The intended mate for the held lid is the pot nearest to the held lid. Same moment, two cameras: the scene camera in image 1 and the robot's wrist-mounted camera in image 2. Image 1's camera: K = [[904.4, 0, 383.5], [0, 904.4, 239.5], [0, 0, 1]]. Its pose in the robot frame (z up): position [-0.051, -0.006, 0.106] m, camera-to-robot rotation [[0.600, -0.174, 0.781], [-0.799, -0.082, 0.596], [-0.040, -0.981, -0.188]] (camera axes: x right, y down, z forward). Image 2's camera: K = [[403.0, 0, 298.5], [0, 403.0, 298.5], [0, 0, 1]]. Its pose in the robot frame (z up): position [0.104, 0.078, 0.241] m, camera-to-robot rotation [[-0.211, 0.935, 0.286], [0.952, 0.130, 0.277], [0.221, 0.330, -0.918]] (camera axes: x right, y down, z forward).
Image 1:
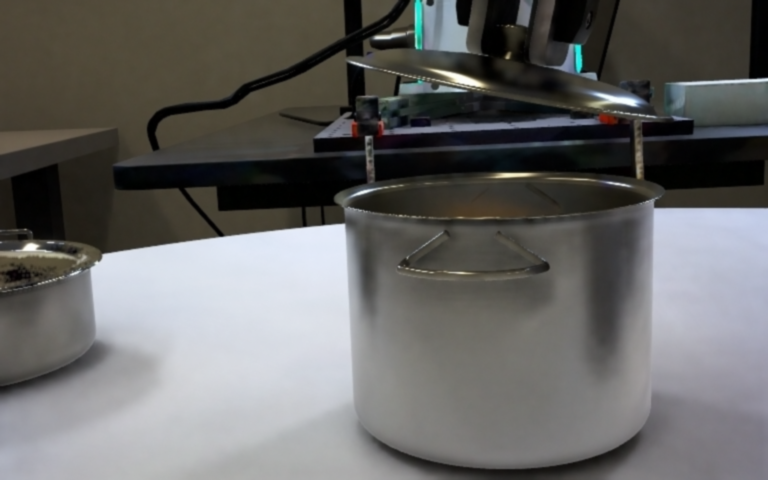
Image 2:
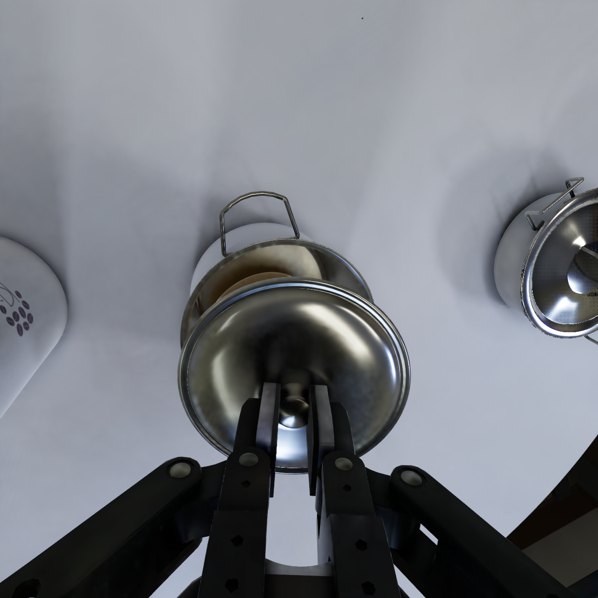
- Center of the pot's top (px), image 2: (283, 337)
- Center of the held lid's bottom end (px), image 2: (294, 385)
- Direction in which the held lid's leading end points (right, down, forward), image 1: [-0.17, 0.96, 0.23]
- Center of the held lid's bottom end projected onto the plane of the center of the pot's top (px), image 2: (281, 354)
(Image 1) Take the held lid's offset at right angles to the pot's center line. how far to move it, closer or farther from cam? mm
closer, 8 mm
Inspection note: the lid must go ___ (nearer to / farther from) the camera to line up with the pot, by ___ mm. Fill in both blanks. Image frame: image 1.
Nearer to, 8 mm
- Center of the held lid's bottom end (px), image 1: (506, 89)
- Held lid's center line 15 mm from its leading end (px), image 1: (516, 38)
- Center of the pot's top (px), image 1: (495, 190)
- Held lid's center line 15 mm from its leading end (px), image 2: (294, 408)
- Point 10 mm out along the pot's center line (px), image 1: (495, 156)
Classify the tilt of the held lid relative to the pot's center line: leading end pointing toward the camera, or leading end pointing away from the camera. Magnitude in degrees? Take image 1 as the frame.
Away, 1°
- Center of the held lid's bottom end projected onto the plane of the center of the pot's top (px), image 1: (507, 186)
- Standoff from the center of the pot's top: 29 mm
